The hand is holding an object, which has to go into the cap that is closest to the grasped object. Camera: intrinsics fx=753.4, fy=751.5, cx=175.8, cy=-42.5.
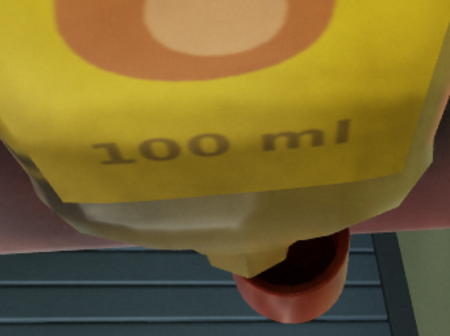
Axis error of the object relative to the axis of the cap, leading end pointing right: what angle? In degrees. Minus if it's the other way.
-1

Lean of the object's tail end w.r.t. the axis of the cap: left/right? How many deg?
right, 1°
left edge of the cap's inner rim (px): (230, 236)
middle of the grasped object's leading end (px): (244, 224)

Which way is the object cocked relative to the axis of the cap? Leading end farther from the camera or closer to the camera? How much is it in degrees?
farther, 2°

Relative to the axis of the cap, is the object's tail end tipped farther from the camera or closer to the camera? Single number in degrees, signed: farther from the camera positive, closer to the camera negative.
-2
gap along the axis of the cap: 4.1 mm
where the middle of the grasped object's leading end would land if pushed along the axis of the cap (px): (246, 233)
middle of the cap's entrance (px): (284, 228)
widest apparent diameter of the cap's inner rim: 111 px
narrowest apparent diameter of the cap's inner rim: 106 px
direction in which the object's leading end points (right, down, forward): [0.13, 0.59, 0.80]
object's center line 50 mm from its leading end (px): (218, 75)
